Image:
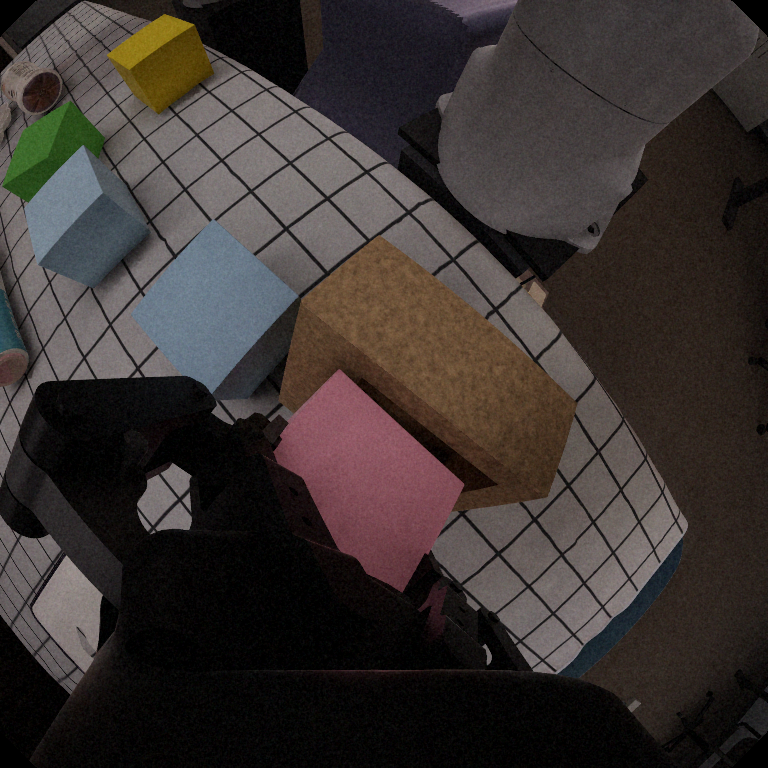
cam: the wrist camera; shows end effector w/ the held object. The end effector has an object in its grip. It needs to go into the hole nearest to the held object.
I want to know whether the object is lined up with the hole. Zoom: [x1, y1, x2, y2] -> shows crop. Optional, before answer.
[250, 230, 660, 640]
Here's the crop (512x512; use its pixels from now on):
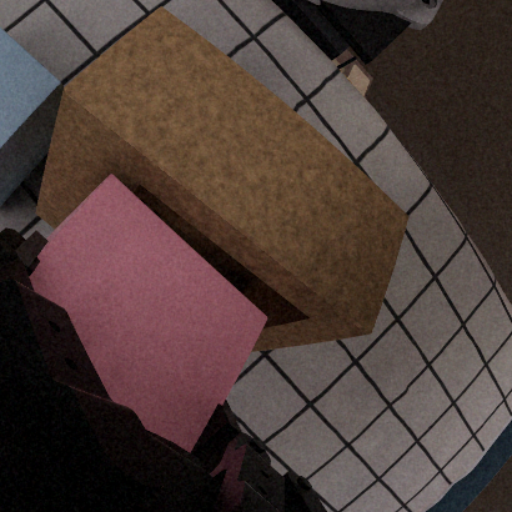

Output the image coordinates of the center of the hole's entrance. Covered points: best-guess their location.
(185, 277)

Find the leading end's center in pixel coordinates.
(146, 270)

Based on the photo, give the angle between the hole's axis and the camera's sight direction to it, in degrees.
68

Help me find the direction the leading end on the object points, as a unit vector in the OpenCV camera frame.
[0.50, -0.65, 0.57]

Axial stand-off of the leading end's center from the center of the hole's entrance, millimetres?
6 mm

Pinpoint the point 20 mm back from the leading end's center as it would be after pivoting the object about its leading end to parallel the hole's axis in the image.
(116, 313)

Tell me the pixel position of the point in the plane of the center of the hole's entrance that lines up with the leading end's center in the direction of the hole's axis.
(154, 259)

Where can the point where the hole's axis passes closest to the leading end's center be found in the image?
(177, 289)

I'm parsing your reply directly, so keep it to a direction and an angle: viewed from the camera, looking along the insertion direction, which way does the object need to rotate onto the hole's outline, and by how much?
counterclockwise 8°

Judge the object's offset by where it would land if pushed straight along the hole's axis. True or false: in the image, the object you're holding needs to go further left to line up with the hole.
False

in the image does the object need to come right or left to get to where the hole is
right

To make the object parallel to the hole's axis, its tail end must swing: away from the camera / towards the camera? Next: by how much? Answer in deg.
5° away

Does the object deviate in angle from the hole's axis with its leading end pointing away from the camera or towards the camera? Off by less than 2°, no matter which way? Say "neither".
away

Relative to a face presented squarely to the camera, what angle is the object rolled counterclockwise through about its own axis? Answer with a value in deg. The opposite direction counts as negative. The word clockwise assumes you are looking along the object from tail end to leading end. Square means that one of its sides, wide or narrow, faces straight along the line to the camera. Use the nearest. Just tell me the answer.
-15

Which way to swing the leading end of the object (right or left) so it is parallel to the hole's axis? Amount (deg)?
0°
